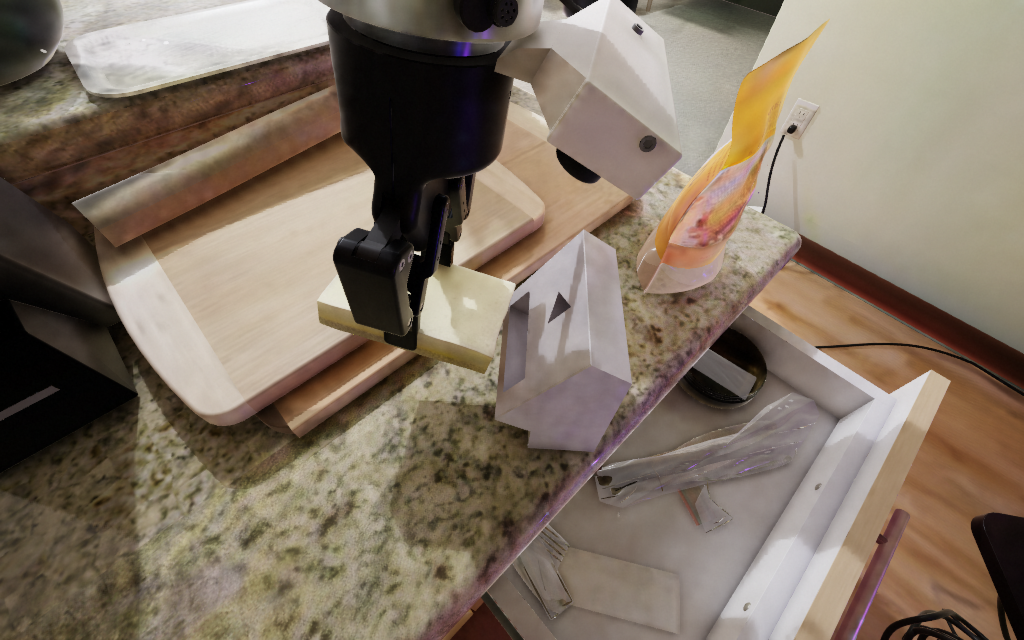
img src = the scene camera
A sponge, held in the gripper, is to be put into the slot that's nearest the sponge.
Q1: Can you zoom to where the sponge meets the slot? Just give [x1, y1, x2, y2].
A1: [400, 220, 610, 430]
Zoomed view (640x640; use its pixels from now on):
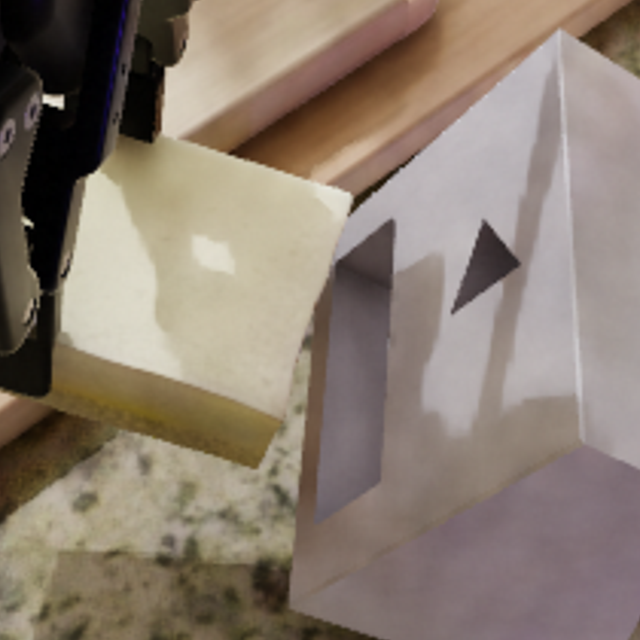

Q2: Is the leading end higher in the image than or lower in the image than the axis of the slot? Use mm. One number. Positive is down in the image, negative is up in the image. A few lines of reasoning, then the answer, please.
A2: Leading end at (313, 326), slot at (356, 361)
Gap along the axis ≈ 11.0 mm
Pushed straight in, it lands at (353, 344)
Its miss has a component of 14.3 px up in the image
Scale that way ≈ 4.39 px/mm
Offset = 14.3 / 4.39 = 3.3 mm
Answer: -3.3

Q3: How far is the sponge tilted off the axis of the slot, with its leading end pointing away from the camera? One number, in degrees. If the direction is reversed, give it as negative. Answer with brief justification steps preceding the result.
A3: If it were straight, the sponge would be seen about 65° from end-on
It's seen about 90° from end-on
Its rear end leans 90 - 65 = 25° farther from the camera, so its leading end points closer to the camera
Answer: -25

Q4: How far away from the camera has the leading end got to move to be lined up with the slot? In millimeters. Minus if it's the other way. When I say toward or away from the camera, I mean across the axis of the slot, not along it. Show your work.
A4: Leading end at (313, 326), slot at (356, 361)
Gap along the axis ≈ 11.0 mm
Pushed straight in, it lands at (353, 344)
Its miss has a component of 10.2 px farther from the camera
Scale that way ≈ 1.97 px/mm
Offset = 10.2 / 1.97 = 5.2 mm
Answer: -5.2

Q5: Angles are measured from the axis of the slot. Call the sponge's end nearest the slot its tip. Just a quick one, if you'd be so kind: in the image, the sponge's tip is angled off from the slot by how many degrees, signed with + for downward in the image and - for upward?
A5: -6°

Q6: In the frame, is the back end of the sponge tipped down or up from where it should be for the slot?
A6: down

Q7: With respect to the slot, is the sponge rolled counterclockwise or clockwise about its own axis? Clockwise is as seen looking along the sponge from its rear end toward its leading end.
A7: counterclockwise

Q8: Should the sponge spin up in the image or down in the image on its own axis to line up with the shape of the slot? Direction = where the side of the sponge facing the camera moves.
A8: down
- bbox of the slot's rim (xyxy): [313, 211, 396, 526]
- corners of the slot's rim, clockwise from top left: (335, 263), (396, 211), (383, 483), (313, 526)
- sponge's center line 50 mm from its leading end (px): (101, 259)
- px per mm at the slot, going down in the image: 4.4
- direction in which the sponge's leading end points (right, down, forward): [0.95, 0.30, 0.02]
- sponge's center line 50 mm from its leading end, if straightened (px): (115, 237)
